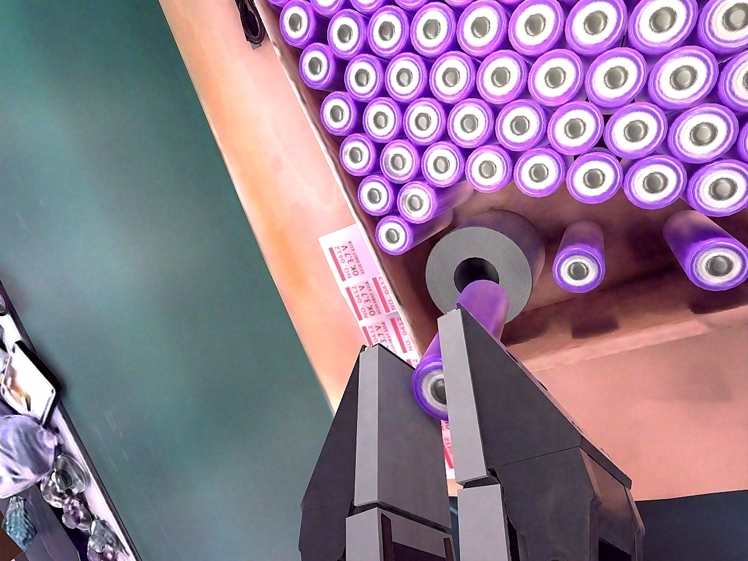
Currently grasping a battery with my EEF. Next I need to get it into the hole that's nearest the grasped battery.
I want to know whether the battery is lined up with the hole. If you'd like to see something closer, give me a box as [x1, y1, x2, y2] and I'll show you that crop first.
[400, 180, 560, 340]
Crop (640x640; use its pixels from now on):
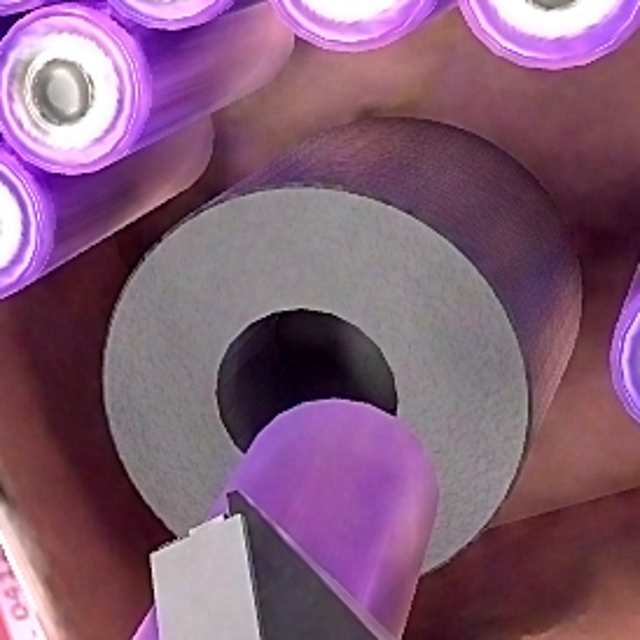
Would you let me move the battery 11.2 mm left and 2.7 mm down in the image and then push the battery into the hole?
No. Swing the battery's tail end 4 deg left, pivoting on its leading end. Then make that move, and slide it straight in.
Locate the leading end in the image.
(340, 487)
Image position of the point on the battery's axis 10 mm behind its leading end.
(322, 525)
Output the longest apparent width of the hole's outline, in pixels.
186
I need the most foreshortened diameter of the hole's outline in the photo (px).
170
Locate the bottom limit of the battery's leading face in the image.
(332, 575)
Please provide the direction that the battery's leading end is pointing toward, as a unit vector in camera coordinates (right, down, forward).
[0.37, -0.30, 0.88]
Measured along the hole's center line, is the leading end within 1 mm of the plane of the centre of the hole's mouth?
No
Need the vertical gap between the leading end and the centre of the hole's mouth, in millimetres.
33.2
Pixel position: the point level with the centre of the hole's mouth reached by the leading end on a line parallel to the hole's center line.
(407, 388)
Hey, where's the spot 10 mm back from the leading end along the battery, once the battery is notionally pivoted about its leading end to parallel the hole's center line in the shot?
(314, 523)
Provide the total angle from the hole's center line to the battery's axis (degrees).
4
